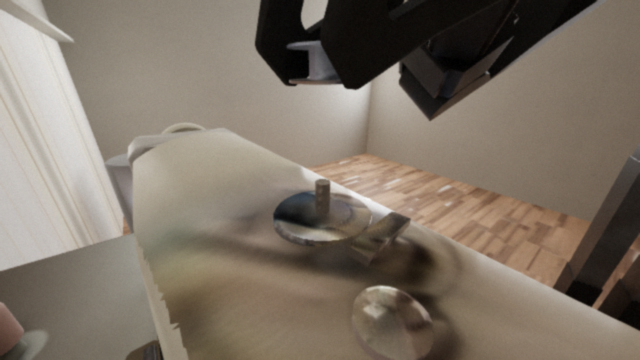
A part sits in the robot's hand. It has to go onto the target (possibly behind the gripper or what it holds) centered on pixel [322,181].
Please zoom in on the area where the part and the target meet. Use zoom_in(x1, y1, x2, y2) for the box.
zoom_in(220, 60, 430, 270)
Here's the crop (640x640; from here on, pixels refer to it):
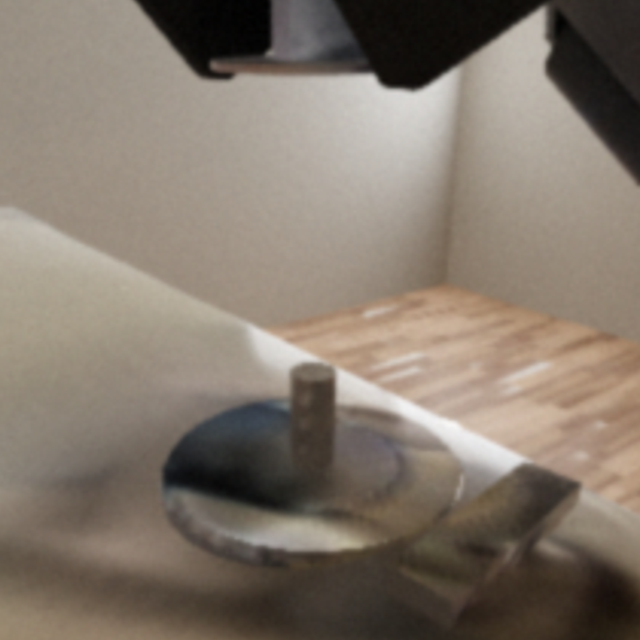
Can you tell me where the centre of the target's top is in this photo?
(313, 371)
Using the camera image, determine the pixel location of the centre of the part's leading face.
(328, 67)
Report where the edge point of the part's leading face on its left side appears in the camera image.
(212, 68)
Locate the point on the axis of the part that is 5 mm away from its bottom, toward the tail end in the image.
(329, 3)
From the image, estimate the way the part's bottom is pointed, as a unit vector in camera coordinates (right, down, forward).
[0.01, 0.89, 0.45]
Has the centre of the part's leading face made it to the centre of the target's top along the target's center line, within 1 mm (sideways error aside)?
No
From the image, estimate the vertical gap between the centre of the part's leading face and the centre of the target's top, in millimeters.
33
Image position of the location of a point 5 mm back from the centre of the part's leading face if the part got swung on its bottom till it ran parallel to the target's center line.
(330, 3)
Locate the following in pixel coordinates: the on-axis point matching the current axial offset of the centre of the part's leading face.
(317, 67)
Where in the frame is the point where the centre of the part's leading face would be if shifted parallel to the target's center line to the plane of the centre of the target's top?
(322, 401)
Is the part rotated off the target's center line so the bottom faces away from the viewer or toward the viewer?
Away
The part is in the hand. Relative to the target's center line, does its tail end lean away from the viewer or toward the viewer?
Toward
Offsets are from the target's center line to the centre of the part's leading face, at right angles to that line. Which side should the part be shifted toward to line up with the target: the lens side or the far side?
the far side
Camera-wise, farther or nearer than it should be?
Nearer
